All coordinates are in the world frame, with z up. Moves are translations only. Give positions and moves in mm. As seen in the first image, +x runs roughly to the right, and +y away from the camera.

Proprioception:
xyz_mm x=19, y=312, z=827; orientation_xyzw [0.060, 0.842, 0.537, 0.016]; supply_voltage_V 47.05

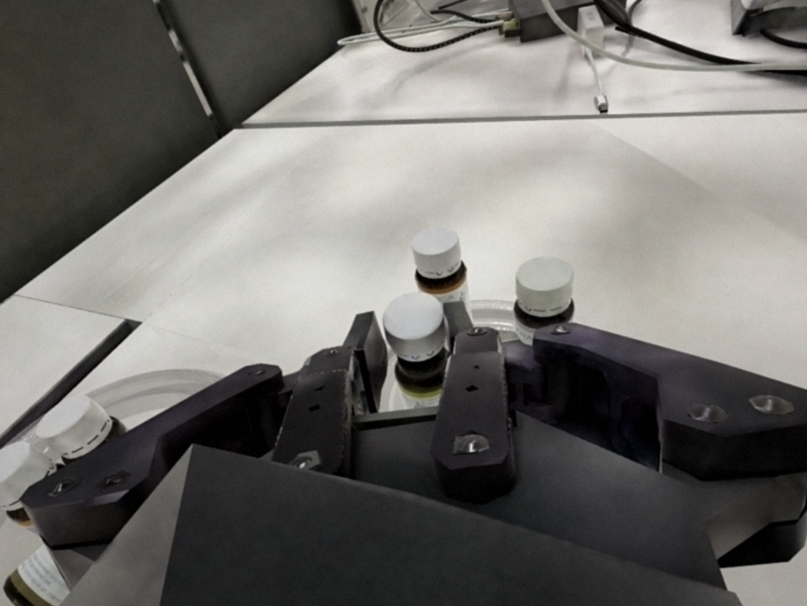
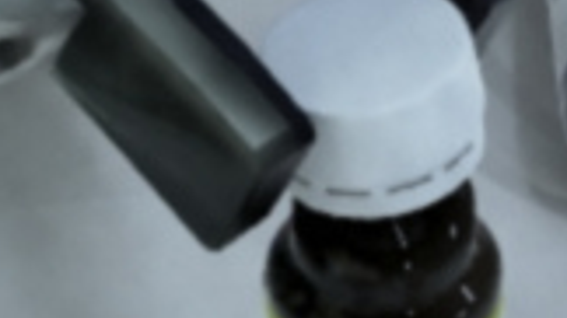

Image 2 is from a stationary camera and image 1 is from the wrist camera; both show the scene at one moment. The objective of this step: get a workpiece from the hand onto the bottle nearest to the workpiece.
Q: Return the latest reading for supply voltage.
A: 47.05 V
